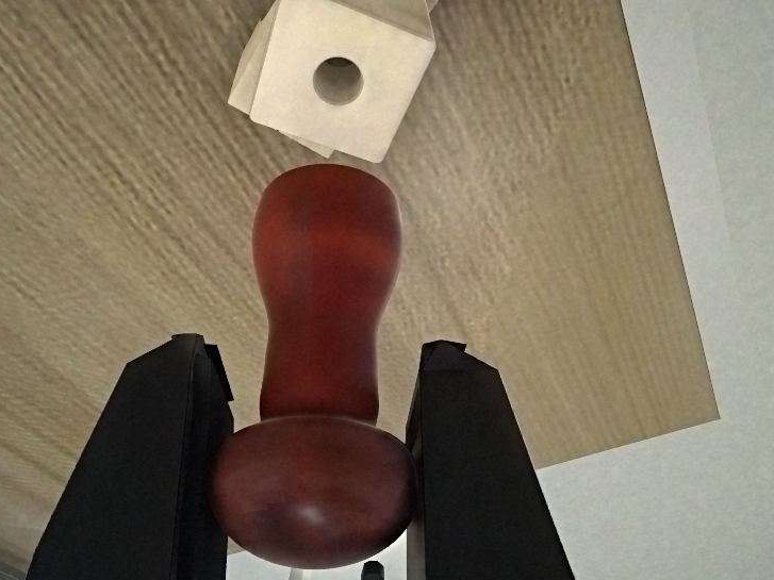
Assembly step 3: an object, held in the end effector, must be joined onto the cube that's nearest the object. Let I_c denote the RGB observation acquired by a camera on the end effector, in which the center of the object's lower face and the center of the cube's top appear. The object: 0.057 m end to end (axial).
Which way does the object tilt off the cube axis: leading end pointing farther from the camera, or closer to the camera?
closer
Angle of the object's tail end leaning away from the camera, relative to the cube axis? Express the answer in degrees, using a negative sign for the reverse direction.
16
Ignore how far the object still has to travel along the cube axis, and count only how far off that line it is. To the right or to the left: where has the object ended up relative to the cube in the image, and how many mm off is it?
To the left, 0.7 mm
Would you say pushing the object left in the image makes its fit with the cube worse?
Yes
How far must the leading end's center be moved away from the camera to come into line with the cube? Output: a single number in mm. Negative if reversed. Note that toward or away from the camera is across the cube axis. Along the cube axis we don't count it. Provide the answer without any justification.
-7.8
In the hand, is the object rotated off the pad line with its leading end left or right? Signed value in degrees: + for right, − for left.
2
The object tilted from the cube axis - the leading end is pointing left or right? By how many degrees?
right, 1 deg
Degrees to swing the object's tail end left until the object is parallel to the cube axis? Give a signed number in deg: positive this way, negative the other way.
-1
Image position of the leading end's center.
[329, 210]
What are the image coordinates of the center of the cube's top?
[337, 84]
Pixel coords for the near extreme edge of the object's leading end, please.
[331, 160]
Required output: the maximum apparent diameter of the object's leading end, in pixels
141 px
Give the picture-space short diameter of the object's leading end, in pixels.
90 px
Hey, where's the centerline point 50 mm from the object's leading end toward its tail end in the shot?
[313, 508]
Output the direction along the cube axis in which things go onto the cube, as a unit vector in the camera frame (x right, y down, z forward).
[-0.02, -0.69, 0.72]
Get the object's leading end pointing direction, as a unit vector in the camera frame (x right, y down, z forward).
[0.01, -0.86, 0.51]
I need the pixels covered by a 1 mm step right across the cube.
5.1
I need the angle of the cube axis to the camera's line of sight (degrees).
25 deg
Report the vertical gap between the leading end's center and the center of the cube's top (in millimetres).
31.5 mm
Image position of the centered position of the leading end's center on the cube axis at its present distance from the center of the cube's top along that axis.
[335, 170]
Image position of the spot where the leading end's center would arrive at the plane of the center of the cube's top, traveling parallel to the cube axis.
[333, 120]
